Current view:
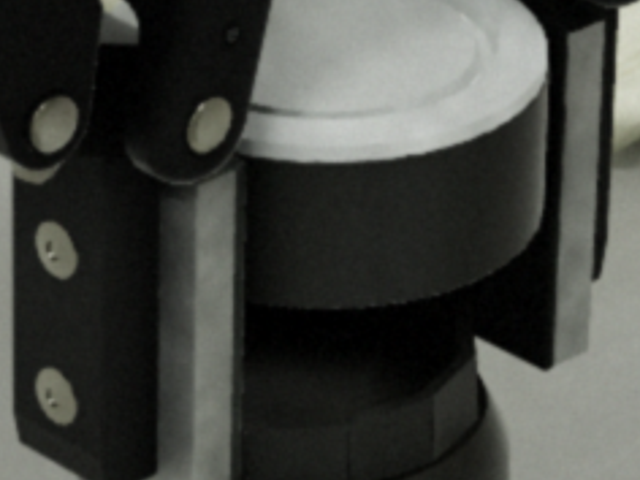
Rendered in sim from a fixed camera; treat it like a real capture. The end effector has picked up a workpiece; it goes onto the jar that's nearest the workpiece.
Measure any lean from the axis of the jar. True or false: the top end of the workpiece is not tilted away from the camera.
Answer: True

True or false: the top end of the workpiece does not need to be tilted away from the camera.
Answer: False

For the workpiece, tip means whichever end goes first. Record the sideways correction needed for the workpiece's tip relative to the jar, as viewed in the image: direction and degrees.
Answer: Right, 3°

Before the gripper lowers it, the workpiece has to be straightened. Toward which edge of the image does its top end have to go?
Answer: Left

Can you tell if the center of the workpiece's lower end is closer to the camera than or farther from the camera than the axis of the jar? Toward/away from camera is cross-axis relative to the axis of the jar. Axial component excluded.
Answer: farther

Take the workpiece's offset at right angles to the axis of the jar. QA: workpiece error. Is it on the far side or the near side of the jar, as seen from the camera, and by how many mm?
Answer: Far side, 2.8 mm

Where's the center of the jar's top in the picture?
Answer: [287, 340]

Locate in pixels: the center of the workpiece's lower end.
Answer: [319, 202]

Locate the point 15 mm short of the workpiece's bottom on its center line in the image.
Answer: [322, 58]

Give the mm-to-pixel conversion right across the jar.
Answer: 10.7

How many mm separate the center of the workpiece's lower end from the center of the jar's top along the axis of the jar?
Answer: 12.8 mm

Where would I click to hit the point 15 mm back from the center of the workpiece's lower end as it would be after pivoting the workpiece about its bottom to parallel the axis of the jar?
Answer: [314, 55]

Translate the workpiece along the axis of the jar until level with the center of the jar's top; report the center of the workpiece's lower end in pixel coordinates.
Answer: [324, 325]
